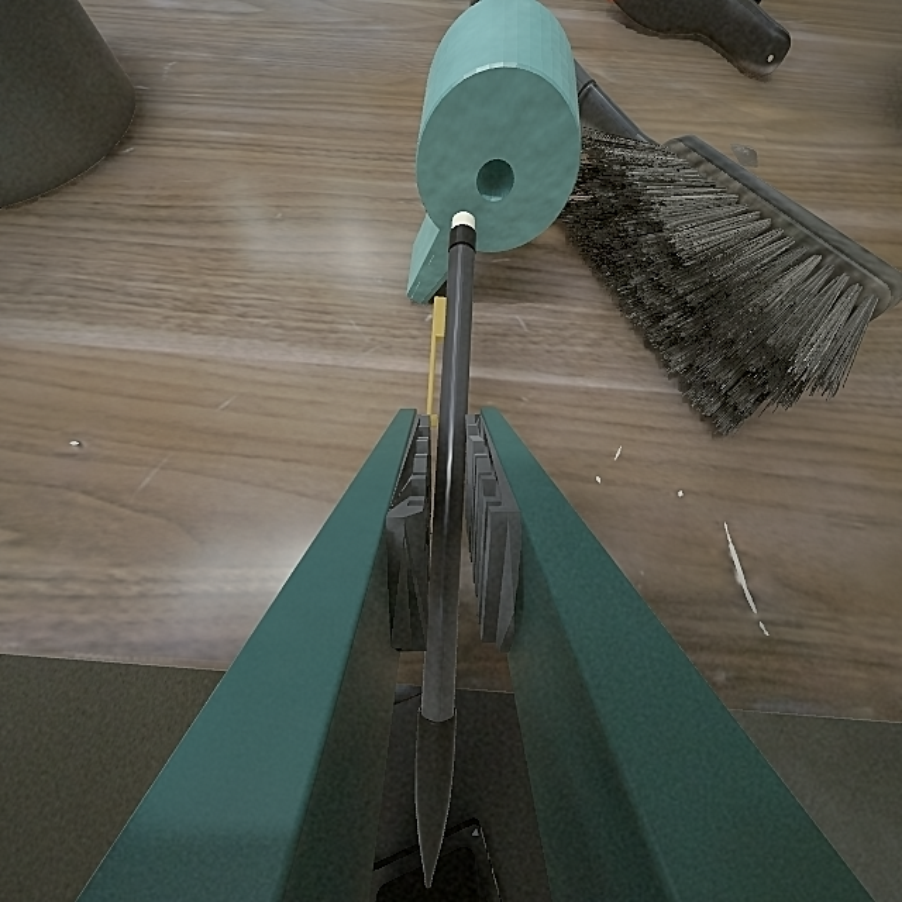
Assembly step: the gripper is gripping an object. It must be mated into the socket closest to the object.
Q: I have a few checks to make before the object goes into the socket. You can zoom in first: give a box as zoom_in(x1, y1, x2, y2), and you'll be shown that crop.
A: zoom_in(350, 60, 580, 290)
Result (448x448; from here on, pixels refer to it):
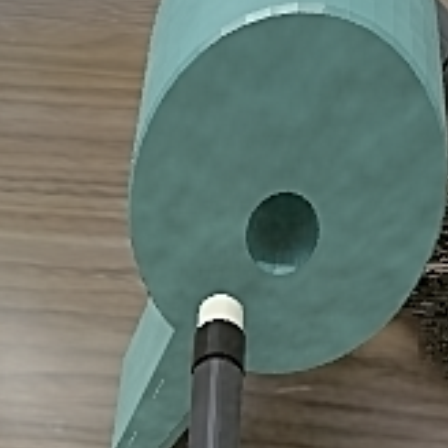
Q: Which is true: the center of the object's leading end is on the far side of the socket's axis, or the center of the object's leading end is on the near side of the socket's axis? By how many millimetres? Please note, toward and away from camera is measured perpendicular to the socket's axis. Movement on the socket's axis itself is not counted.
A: near side, 0.3 mm
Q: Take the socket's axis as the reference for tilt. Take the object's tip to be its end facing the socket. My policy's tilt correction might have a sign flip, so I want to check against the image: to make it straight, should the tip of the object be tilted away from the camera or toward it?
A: The tip should be tilted away from the camera.
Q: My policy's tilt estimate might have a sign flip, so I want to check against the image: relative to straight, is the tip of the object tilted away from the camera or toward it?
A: The tip is tilted toward the camera.
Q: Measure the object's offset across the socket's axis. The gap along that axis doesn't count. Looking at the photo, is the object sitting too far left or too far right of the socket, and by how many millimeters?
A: Too far left, 8.2 mm
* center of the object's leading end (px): (221, 309)
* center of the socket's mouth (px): (282, 235)
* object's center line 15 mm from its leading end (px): (216, 406)
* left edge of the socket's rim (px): (245, 234)
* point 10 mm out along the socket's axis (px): (280, 283)
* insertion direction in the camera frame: [0.07, -0.95, 0.30]
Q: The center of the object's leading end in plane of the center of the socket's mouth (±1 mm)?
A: no
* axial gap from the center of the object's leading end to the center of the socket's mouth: 15.8 mm
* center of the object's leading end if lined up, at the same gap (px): (279, 313)
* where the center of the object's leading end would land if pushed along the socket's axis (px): (227, 231)
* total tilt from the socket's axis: 9°
